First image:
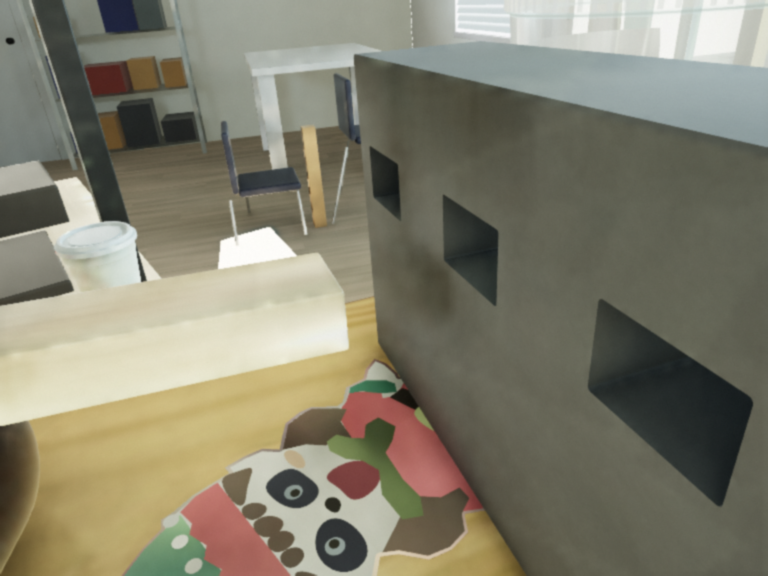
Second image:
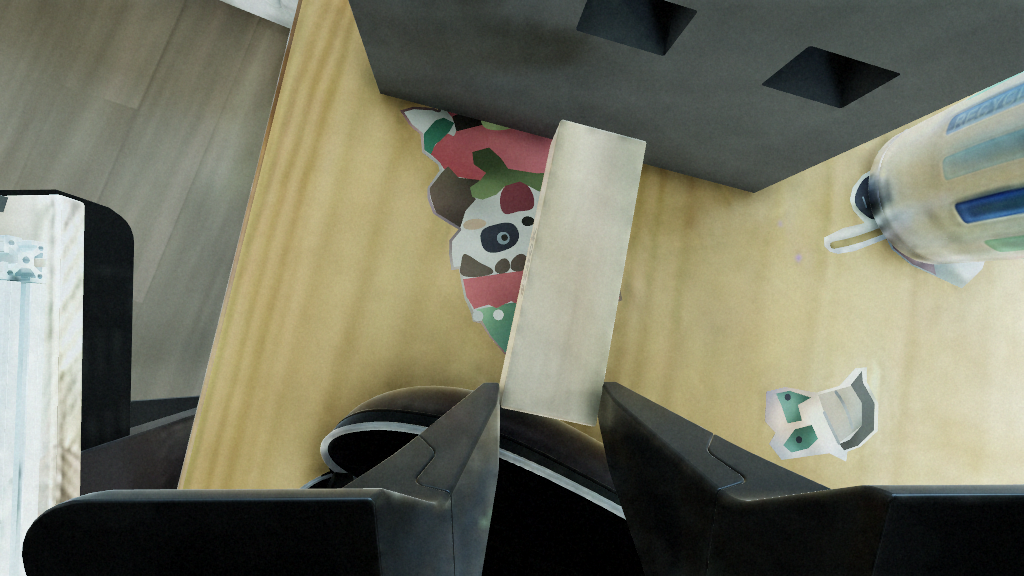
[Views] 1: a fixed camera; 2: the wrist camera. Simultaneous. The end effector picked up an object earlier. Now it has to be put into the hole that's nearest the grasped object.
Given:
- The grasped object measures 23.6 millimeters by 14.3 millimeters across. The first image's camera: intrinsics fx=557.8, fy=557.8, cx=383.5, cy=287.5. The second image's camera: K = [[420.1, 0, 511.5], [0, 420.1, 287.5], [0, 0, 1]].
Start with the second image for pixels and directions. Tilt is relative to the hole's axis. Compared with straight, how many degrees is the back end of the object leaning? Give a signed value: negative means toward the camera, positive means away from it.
-2°
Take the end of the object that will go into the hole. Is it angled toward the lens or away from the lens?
Away from the lens
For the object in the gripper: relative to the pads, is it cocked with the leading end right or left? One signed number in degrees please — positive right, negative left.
+12
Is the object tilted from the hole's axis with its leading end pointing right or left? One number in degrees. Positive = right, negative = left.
0
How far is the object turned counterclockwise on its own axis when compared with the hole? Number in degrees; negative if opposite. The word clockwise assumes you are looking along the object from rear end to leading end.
+1
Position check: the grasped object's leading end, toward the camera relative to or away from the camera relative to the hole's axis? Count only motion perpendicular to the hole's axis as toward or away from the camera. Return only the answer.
Away
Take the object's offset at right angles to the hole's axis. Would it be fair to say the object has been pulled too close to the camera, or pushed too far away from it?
pushed
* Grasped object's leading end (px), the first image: x=333, y=298
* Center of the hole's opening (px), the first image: x=467, y=247
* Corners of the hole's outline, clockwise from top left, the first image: x=442, y=193, x=498, y=230, x=496, y=307, x=443, y=260
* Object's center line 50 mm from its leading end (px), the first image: x=94, y=344
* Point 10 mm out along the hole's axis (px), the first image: x=428, y=255
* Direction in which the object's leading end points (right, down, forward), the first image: [0.94, -0.18, 0.27]
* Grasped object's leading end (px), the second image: x=596, y=142
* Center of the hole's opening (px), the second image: x=632, y=21
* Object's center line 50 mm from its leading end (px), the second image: x=562, y=317
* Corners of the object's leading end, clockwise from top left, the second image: x=561, y=118, x=647, y=140, x=627, y=163, x=550, y=143
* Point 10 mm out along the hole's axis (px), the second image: x=626, y=54
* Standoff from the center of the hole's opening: 32.9 mm
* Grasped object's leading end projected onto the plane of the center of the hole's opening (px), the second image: x=617, y=35
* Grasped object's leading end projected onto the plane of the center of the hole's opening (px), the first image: x=464, y=269
